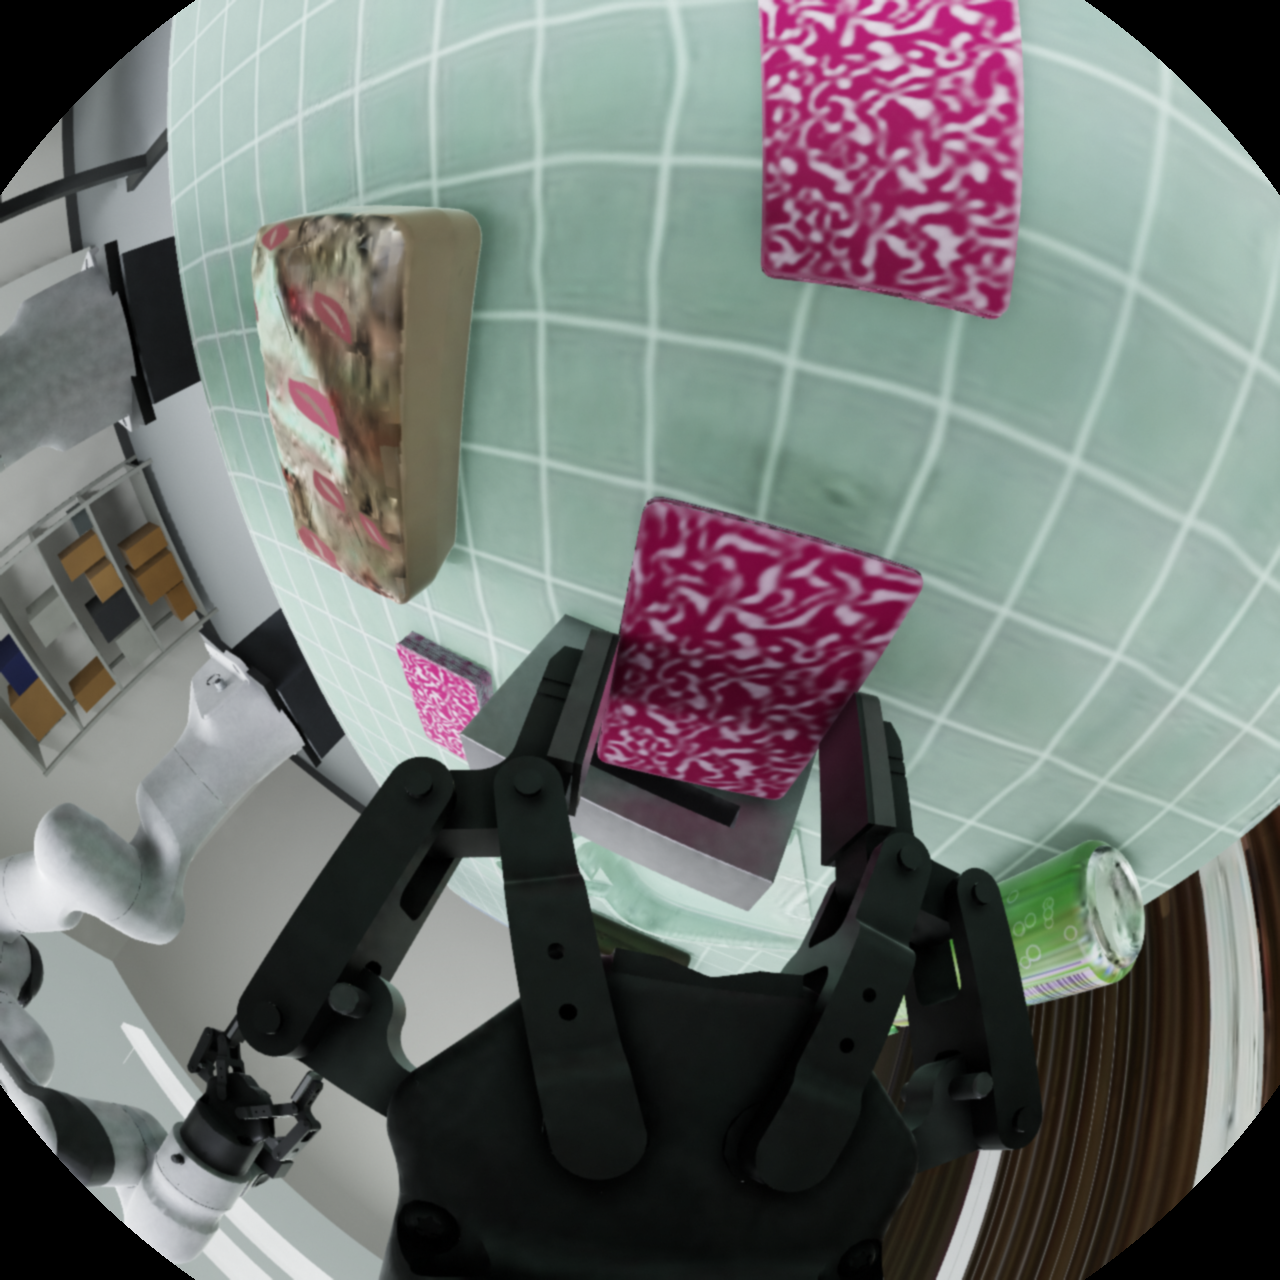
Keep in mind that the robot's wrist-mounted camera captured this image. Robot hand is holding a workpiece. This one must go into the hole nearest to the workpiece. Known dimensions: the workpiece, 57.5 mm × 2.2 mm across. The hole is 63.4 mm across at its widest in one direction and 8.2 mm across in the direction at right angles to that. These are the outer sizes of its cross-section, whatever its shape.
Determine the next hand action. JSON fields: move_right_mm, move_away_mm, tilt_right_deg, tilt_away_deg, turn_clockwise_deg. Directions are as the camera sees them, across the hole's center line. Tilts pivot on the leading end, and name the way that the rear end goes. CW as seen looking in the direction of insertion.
{"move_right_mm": -13.7, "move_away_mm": -0.1, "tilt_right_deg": -4, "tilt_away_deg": -1, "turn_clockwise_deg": 15}
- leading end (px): (687, 781)
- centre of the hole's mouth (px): (642, 776)
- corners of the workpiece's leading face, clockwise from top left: (599, 756), (775, 796), (774, 802), (597, 762)
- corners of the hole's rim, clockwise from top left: (559, 725), (742, 807), (733, 828), (546, 743)
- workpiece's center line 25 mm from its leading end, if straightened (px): (702, 733)
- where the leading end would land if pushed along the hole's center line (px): (686, 786)
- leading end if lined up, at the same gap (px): (643, 770)
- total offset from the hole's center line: 14 mm
